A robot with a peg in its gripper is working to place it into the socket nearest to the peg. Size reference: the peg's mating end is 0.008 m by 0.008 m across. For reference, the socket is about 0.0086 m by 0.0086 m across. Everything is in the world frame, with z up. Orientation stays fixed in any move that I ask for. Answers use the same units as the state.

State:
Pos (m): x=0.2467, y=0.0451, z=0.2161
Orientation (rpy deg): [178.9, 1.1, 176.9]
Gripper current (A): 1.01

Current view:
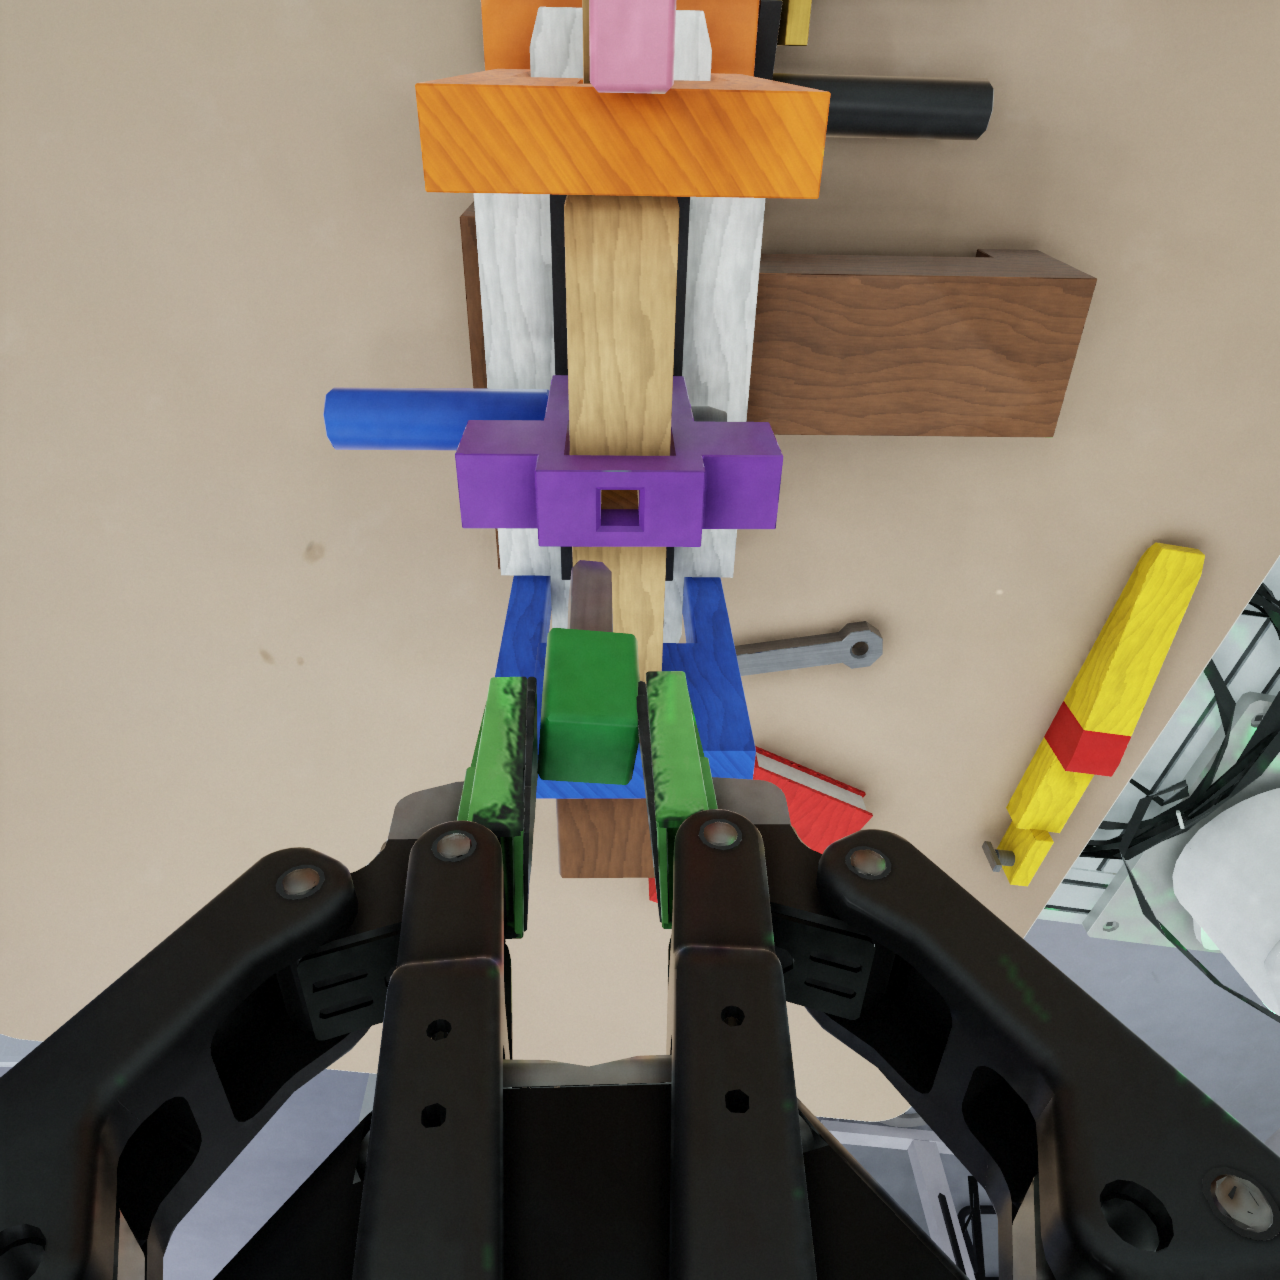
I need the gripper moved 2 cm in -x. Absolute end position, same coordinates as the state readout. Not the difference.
x=0.2267, y=0.0451, z=0.2161
